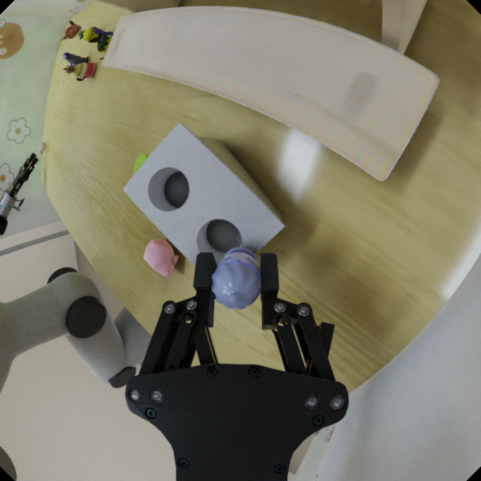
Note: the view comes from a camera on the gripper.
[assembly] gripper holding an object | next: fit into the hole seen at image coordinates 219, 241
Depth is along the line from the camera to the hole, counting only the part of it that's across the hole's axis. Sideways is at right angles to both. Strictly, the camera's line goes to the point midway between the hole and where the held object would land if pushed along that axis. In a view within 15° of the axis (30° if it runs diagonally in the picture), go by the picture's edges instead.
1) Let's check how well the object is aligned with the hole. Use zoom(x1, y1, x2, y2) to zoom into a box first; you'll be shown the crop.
zoom(180, 190, 320, 330)
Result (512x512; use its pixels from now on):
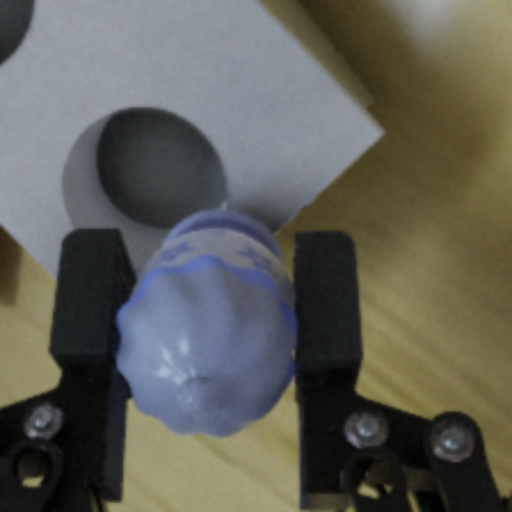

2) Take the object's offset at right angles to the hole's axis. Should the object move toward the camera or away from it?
toward

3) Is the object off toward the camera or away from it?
away

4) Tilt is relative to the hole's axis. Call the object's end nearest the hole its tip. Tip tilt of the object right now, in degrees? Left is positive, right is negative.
+2°

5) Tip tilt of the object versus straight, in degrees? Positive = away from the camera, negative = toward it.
-3°

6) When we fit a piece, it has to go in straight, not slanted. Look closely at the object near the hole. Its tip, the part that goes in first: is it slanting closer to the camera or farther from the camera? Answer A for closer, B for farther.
A
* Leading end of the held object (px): (221, 268)
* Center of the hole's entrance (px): (143, 190)
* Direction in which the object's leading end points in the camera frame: [0.07, -0.27, 0.96]
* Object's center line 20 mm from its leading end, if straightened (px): (210, 313)
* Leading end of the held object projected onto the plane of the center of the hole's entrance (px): (222, 263)
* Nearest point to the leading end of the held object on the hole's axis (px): (140, 194)
